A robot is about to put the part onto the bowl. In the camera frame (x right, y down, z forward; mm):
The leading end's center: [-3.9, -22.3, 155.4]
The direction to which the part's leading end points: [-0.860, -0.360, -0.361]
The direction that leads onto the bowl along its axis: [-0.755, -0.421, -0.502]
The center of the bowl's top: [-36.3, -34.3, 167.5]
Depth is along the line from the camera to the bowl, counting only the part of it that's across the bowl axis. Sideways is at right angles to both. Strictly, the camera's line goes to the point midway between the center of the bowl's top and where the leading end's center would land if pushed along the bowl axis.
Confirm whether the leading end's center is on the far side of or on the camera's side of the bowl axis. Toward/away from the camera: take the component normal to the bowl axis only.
Camera's side
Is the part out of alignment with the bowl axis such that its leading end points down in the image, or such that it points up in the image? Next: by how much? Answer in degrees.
Down, 7 degrees
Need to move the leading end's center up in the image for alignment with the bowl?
No
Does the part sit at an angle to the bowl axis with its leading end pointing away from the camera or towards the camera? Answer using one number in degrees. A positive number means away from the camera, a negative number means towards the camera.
8
